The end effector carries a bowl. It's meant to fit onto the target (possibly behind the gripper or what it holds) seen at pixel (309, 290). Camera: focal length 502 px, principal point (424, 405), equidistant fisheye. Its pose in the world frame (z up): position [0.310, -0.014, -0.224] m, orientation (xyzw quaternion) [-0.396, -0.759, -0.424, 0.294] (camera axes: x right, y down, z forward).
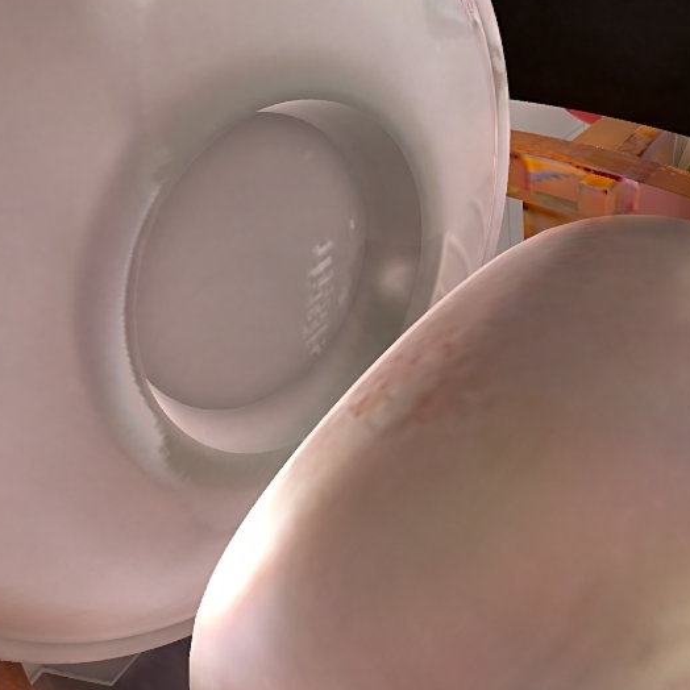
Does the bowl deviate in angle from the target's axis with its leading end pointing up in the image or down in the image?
Up

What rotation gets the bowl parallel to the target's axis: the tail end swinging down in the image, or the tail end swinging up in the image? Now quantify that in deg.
14° up

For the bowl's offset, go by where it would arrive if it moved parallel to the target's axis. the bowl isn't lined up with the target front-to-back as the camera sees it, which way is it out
back, away from the camera

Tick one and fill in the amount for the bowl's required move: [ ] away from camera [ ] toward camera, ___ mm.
Toward camera, 23 mm

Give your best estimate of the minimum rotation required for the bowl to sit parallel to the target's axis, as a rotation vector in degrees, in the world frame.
[21, -11, 0]

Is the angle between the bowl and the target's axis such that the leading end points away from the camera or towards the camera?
Towards

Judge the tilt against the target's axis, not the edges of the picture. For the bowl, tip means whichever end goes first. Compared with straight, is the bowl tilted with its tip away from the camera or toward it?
It's tilted with its tip toward the camera.

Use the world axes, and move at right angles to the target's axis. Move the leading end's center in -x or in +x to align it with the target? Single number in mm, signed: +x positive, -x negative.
-27

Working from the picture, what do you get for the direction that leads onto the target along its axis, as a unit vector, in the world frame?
[0.00, 0.00, -1.00]

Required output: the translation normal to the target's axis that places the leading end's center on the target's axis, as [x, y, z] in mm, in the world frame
[-27.0, -26.6, 0.0]
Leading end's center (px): (391, 442)
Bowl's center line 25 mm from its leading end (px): (452, 497)
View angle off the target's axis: 45°
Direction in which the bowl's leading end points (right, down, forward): [-0.74, -0.65, 0.14]
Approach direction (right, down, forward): [-0.78, -0.41, 0.47]
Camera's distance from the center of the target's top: 16.0 cm
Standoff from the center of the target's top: 39 mm
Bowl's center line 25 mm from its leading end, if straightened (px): (457, 481)
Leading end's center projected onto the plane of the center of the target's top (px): (308, 392)
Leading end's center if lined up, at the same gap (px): (403, 330)
